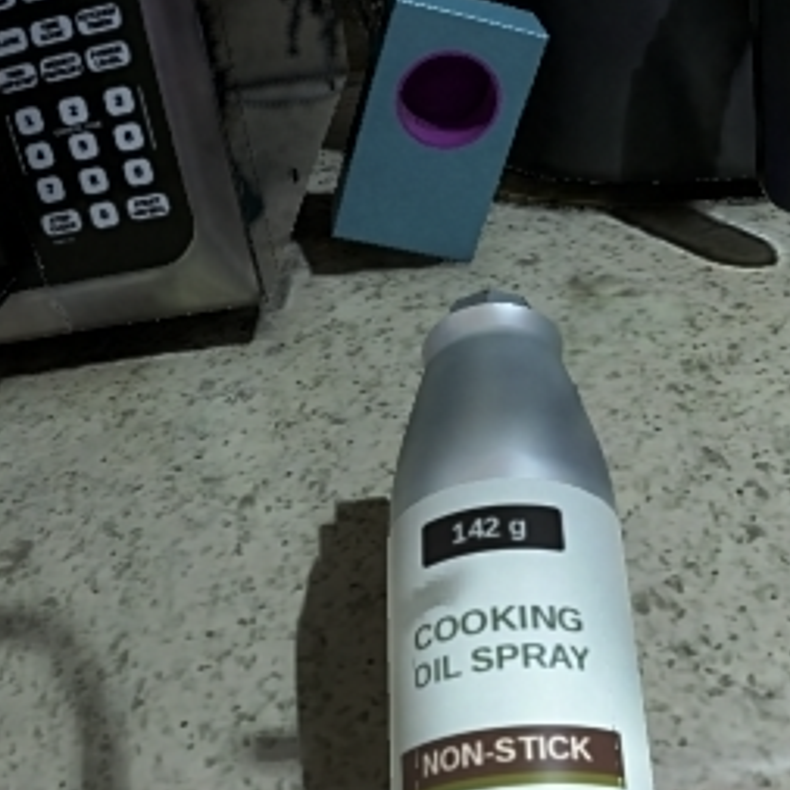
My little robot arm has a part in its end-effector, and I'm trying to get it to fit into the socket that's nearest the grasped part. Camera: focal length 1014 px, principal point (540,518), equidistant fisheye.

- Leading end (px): (490,321)
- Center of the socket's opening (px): (448,100)
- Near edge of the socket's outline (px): (437,56)
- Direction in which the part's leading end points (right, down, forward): [-0.08, -0.85, 0.52]
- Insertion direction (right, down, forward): [-0.16, -0.67, 0.73]
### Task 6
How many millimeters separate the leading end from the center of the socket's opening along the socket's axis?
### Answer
Unclear from this far: probably 169 to 214 mm. A closer look would help.
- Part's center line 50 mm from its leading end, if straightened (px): (518,437)
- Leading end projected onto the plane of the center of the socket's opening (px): (437,97)
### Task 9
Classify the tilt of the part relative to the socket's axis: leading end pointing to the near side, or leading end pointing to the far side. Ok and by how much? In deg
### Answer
Near side, 15°
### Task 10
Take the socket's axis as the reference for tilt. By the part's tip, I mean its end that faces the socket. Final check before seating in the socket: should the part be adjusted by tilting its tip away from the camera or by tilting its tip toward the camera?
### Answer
It should be adjusted by tilting its tip 15° away from the camera.
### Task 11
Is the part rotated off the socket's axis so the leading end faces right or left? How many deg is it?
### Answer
Right, 7°
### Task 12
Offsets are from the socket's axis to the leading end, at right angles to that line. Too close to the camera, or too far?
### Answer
Too close.
